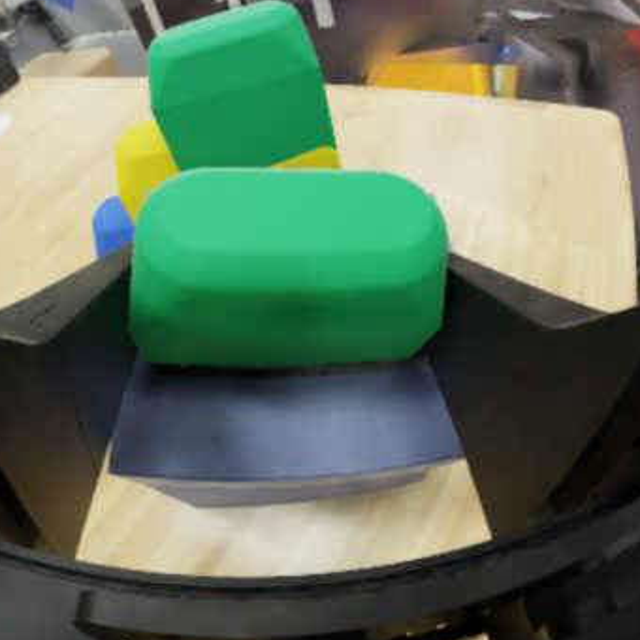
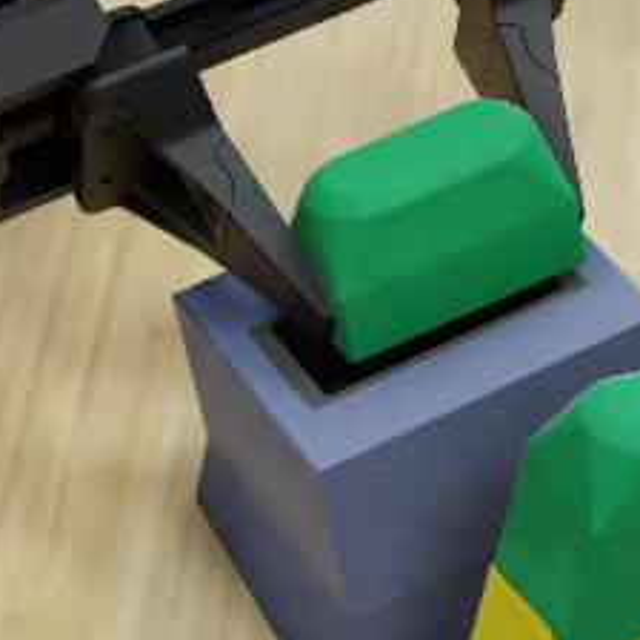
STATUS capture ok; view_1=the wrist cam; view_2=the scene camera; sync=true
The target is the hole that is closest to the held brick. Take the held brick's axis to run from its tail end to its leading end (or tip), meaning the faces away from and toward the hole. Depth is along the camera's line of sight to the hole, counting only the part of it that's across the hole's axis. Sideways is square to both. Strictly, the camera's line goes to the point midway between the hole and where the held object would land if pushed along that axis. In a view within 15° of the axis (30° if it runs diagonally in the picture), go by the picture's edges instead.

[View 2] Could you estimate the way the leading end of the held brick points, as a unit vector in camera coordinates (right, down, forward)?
[0.18, 0.80, 0.58]

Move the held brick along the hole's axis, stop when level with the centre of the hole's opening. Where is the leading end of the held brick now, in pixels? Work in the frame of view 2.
(443, 291)

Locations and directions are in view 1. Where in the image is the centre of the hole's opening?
(309, 307)

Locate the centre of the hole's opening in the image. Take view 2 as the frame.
(416, 307)

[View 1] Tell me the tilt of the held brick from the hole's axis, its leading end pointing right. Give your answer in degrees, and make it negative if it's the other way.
+0.2

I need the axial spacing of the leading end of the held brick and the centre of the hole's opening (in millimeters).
3.6 mm

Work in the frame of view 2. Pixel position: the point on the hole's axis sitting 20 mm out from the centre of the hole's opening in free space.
(402, 242)

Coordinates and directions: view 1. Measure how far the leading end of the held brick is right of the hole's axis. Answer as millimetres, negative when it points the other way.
-7.3

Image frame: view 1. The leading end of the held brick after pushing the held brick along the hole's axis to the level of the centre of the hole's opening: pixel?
(278, 311)

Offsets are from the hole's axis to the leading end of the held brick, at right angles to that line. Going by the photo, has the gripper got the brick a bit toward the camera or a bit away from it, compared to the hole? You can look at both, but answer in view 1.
A bit toward the camera, 3.7 mm.

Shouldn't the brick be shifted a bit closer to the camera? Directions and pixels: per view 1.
No

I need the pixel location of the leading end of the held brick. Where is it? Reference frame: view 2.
(441, 280)

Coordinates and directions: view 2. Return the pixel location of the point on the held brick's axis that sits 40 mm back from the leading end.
(415, 145)

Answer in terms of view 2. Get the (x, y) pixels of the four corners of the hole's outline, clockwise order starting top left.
(267, 327), (502, 221), (565, 287), (326, 397)

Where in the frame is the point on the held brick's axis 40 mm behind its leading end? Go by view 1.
(301, 209)

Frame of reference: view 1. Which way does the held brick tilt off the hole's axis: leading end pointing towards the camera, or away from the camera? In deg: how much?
Away, 1.3 degrees

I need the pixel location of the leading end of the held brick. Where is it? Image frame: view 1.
(279, 305)

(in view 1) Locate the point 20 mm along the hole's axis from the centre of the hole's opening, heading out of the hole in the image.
(323, 268)

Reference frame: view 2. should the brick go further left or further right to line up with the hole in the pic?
further left

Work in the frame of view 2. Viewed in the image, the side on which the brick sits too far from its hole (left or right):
Right

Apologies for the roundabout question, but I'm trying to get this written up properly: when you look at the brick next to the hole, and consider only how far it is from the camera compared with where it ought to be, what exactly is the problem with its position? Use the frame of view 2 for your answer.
It's too far from the camera
